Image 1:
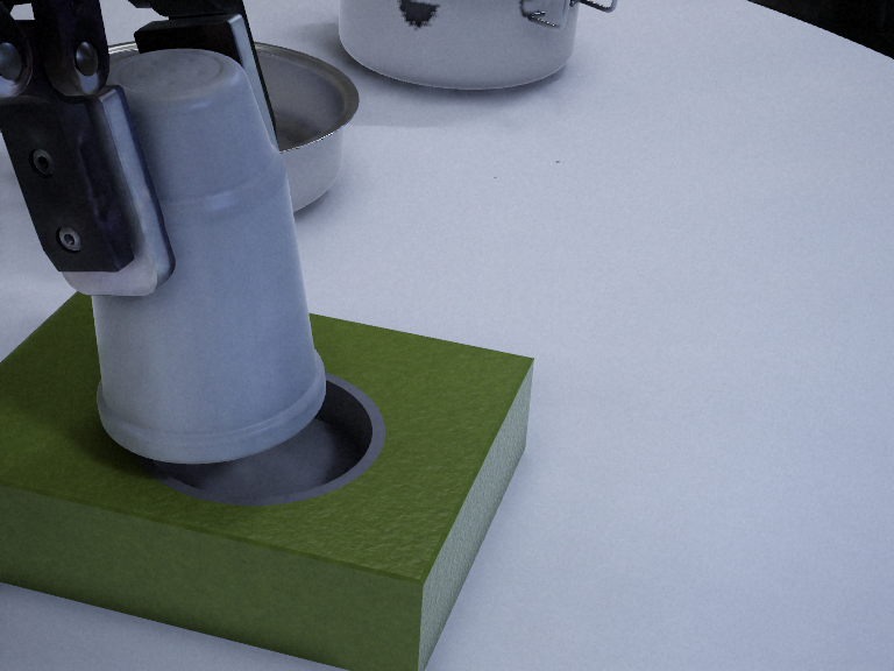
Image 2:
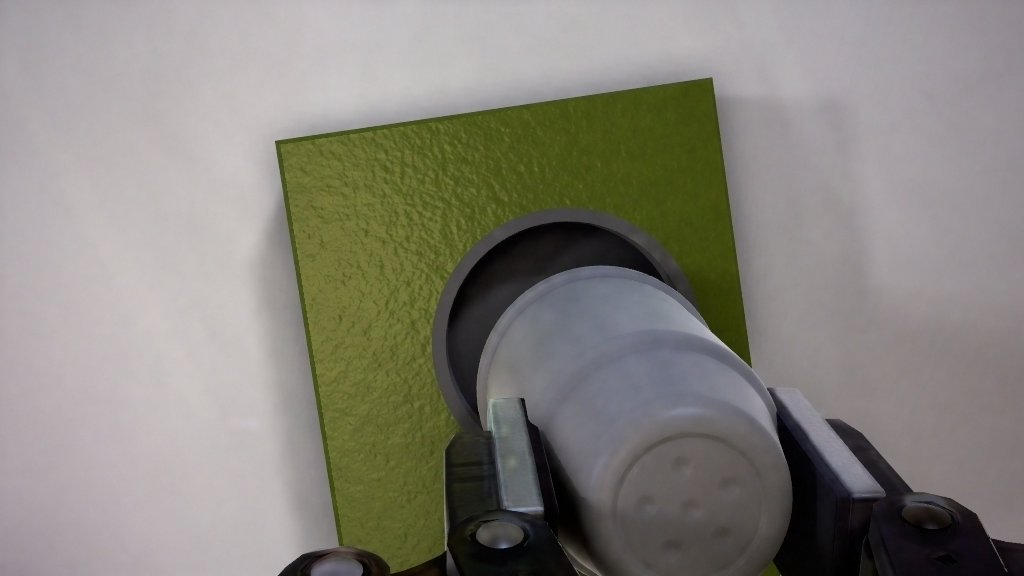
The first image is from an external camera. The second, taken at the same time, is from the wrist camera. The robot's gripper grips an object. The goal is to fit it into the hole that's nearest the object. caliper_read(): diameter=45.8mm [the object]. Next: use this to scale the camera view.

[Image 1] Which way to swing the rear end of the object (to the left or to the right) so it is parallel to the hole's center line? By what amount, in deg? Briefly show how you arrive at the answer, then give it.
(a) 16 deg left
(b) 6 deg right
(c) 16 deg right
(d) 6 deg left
Leading end at (214, 400)
50 mm back along its center line: (183, 177)
If it were straight, that would be at (208, 176)
The difference has a component of 26.0 px to the left
At about 5.42 px/mm, that's 26.0 / 5.42 = 4.8 mm
Its rear end leans asin(4.8 / 50) = 6° that way, so its leading end points to the right
Answer: b
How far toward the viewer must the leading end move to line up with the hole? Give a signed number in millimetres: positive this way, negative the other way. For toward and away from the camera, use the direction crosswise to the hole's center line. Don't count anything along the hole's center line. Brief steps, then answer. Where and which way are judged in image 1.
Leading end at (214, 400), hole at (258, 428)
Gap along the axis ≈ 7.5 mm
Pushed straight in, it lands at (214, 430)
Its miss has a component of 1.2 px toward the viewer
Scale that way ≈ 2.72 px/mm
Offset = 1.2 / 2.72 = 0.4 mm
Answer: -0.4
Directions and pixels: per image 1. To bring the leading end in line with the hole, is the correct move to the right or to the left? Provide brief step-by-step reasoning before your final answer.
Leading end at (214, 400), hole at (258, 428)
Gap along the axis ≈ 7.5 mm
Pushed straight in, it lands at (214, 430)
Its miss has a component of 43.3 px to the left
Scale that way ≈ 4.89 px/mm
Offset = 43.3 / 4.89 = 8.9 mm
Answer: Right
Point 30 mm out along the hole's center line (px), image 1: (257, 302)
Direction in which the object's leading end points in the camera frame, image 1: [0.04, 0.85, 0.52]
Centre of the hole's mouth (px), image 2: (567, 343)
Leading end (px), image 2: (597, 385)
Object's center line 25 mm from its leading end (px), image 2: (622, 418)
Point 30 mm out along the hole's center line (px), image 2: (582, 361)
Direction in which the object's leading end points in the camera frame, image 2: [-0.08, -0.13, 0.99]
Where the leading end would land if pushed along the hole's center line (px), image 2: (593, 380)
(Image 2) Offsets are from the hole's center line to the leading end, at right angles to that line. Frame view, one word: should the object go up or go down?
up
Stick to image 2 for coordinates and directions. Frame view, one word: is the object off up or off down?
down
